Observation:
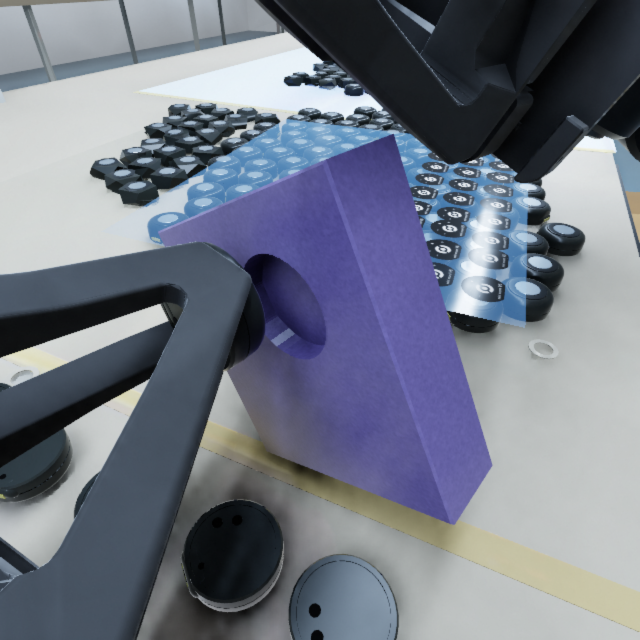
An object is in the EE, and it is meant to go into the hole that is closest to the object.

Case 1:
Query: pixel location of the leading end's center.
(234,293)
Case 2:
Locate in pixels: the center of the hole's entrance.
(280,309)
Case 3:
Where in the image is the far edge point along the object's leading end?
(215,306)
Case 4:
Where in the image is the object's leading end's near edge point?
(256,277)
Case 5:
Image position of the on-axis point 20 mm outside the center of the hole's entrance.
(219,347)
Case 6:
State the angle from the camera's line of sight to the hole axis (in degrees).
58
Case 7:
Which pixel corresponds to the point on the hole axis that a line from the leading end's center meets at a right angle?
(252,327)
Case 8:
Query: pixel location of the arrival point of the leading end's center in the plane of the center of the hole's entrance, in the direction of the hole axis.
(264,276)
